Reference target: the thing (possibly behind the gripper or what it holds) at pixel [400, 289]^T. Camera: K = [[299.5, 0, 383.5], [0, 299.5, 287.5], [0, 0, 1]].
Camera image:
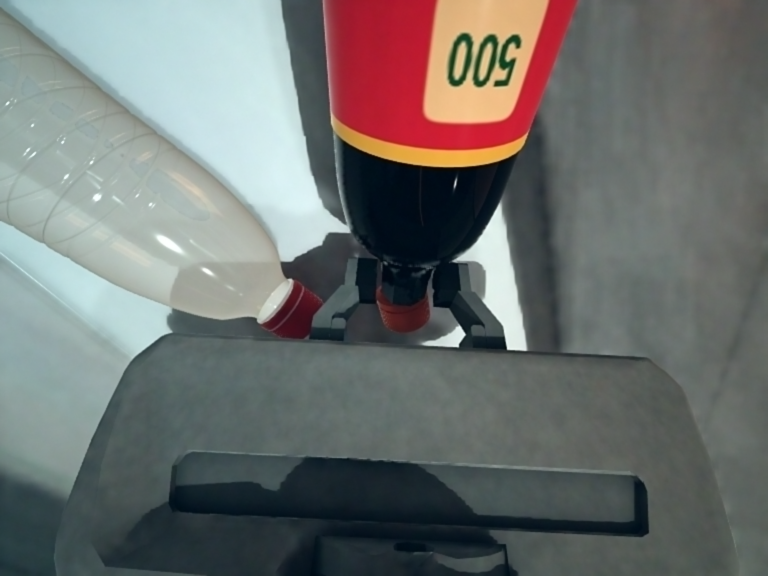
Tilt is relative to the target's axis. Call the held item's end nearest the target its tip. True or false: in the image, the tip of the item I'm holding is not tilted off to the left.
False

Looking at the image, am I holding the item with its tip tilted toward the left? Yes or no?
Yes

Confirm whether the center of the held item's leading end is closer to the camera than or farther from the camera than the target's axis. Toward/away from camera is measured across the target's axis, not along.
closer

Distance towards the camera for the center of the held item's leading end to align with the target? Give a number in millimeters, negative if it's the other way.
-9.1

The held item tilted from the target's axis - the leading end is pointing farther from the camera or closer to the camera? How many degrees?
farther, 16°

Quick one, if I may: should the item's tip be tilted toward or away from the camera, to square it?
Toward

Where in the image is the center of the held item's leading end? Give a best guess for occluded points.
(403, 288)

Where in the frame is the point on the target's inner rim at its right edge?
(422, 285)

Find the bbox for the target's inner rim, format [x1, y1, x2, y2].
[379, 277, 422, 303]

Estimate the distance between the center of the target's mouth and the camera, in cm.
17.4 cm

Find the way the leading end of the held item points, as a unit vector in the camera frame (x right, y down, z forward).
[-0.05, 0.67, 0.74]

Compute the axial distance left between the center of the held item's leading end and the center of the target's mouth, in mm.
6.2 mm

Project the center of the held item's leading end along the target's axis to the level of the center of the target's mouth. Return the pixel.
(405, 298)

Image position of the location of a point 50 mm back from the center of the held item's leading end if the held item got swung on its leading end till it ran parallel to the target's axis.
(384, 198)

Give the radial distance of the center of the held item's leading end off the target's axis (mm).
9.2 mm
